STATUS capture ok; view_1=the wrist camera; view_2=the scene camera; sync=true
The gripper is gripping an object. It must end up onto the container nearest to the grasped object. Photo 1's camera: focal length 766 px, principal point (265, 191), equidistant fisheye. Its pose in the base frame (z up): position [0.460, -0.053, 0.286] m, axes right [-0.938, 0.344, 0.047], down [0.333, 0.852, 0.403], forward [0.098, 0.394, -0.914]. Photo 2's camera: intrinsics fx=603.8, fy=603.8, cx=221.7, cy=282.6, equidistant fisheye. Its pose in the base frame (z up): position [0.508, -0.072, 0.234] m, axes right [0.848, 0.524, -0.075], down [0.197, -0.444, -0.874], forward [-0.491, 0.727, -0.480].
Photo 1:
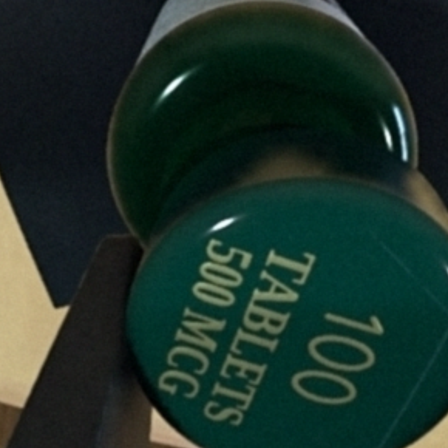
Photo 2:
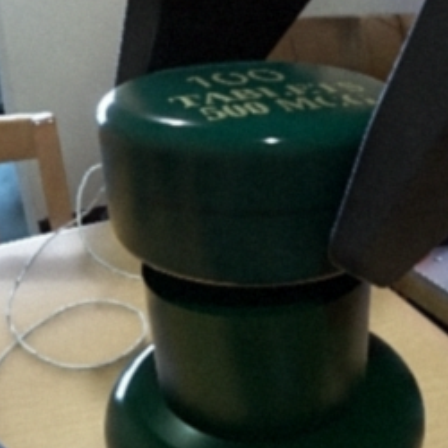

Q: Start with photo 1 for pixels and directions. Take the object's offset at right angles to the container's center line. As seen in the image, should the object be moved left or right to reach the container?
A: Left
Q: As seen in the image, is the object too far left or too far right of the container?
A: Too far right
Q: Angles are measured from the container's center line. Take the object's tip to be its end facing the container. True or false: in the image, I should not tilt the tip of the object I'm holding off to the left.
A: False
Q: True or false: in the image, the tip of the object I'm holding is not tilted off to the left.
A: True
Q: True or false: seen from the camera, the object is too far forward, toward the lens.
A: False
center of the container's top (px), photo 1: (272, 236)
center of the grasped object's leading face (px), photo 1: (303, 272)
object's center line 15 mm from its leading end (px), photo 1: (306, 340)
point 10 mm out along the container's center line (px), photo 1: (277, 274)
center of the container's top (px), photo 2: (256, 255)
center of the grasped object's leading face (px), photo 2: (254, 213)
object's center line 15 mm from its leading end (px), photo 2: (253, 108)
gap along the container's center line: 0.4 cm
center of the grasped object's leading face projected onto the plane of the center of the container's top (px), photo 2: (255, 240)
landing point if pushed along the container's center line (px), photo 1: (300, 256)
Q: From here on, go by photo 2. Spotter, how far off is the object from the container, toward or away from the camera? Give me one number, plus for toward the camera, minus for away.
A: -5 mm
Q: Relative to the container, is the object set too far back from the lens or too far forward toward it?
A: Too far back from the lens, 5 mm.
